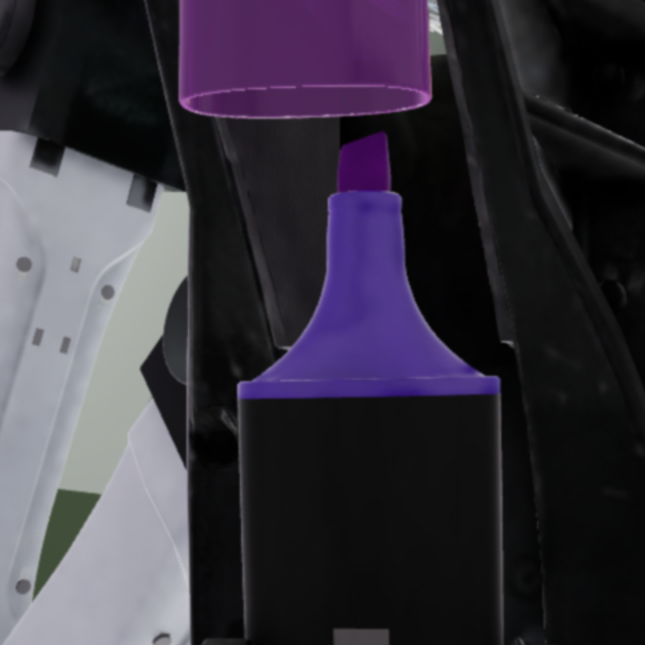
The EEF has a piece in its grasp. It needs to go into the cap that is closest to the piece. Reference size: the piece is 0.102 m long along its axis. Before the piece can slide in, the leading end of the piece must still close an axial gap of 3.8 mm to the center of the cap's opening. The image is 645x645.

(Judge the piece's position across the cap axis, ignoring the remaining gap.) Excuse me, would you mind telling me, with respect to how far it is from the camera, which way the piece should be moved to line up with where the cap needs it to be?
Farther from the camera
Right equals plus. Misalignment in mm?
6 mm
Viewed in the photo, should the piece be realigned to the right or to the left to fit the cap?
Left
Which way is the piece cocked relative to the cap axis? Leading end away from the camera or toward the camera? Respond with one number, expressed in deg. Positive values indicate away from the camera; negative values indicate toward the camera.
0
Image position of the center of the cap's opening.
(305, 102)
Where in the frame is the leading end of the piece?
(364, 132)
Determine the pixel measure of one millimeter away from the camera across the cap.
2.0
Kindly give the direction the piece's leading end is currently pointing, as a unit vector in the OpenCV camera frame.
[-0.02, -1.00, 0.00]
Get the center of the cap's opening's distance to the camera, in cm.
15.3 cm
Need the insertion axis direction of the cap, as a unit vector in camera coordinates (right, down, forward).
[-0.02, -1.00, 0.00]
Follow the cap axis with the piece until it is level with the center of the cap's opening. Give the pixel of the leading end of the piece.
(363, 96)
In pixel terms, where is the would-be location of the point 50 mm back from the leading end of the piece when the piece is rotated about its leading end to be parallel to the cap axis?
(372, 608)
